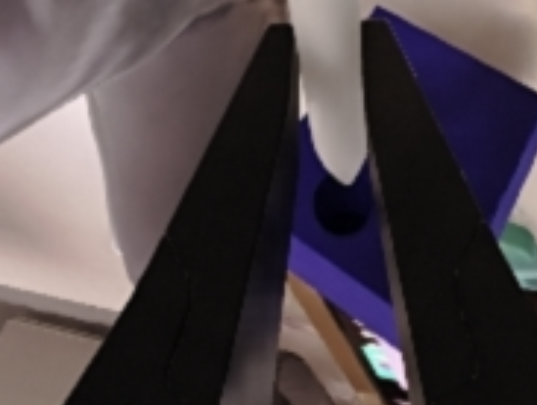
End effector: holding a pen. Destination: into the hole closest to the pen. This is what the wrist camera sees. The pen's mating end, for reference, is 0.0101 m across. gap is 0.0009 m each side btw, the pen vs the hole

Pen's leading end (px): (347, 183)
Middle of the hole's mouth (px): (342, 202)
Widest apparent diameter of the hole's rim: 65 px
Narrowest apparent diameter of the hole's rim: 59 px
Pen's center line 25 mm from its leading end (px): (340, 128)
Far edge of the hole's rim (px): (338, 171)
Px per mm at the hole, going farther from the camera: 5.3
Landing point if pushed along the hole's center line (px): (350, 200)
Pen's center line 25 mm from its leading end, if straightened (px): (339, 125)
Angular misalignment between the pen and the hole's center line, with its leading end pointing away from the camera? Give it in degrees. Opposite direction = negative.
1
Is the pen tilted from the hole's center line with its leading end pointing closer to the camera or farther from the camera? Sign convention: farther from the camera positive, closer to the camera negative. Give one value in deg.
1
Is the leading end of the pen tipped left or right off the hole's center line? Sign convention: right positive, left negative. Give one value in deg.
0
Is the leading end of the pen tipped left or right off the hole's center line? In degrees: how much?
0 degrees
